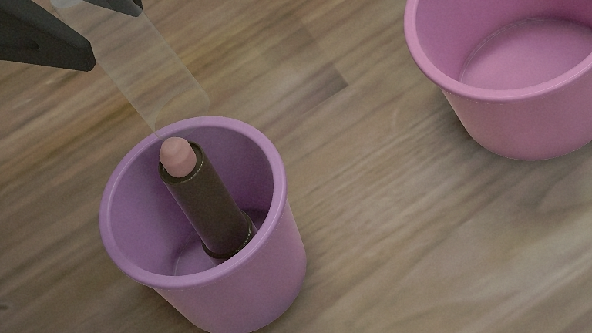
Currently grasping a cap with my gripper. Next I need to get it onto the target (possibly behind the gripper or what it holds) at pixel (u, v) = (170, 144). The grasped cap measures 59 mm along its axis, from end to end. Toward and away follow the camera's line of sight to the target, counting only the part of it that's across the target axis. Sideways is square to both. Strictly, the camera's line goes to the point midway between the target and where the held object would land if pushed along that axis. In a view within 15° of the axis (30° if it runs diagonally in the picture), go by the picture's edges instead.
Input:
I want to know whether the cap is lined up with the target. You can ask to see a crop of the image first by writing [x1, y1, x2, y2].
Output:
[100, 50, 240, 190]
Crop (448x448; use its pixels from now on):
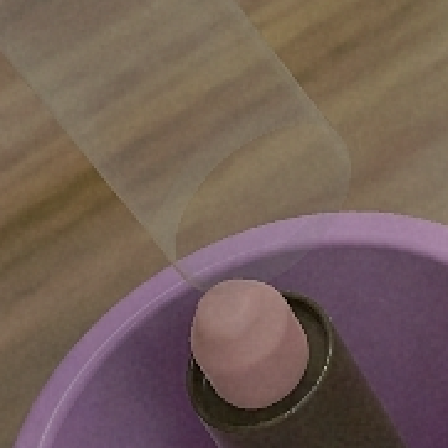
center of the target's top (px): (224, 304)
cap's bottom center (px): (262, 207)
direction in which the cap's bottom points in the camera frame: [0.45, 0.59, 0.67]
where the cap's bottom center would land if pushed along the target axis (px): (286, 245)
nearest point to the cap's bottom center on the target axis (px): (199, 267)
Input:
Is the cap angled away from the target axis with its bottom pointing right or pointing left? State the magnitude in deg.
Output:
right, 5°
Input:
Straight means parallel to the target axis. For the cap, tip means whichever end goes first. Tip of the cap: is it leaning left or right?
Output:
Right.
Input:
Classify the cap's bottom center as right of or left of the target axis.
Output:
right
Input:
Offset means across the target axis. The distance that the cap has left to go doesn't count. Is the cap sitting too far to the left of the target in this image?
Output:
No
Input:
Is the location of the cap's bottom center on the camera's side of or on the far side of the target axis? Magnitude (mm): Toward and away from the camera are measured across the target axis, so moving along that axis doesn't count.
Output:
far side, 2.0 mm
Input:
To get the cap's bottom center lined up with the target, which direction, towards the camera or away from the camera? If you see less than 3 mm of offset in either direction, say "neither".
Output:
neither
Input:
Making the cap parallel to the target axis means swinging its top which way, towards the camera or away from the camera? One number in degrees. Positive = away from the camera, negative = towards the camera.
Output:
-12
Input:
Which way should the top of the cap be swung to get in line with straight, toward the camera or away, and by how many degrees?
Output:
Toward the camera, 12°
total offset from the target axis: 8.3 mm
